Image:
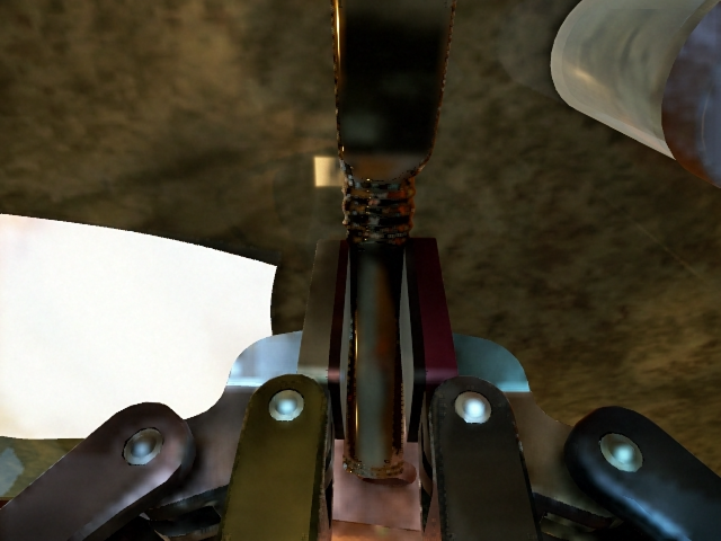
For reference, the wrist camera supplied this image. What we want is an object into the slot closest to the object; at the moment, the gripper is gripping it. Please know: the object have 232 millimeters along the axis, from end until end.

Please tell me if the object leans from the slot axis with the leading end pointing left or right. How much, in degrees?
left, 1°
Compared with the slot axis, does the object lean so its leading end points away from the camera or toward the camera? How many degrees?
toward, 11°
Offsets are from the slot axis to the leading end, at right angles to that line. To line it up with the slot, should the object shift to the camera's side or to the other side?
the other side
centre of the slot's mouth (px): (385, 471)
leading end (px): (373, 468)
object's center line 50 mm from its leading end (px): (374, 375)
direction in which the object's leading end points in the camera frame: [0.01, 0.79, 0.61]
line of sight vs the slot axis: 17°
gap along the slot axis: 10.7 mm
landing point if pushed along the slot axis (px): (373, 477)
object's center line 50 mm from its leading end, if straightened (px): (370, 407)
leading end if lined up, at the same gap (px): (386, 461)
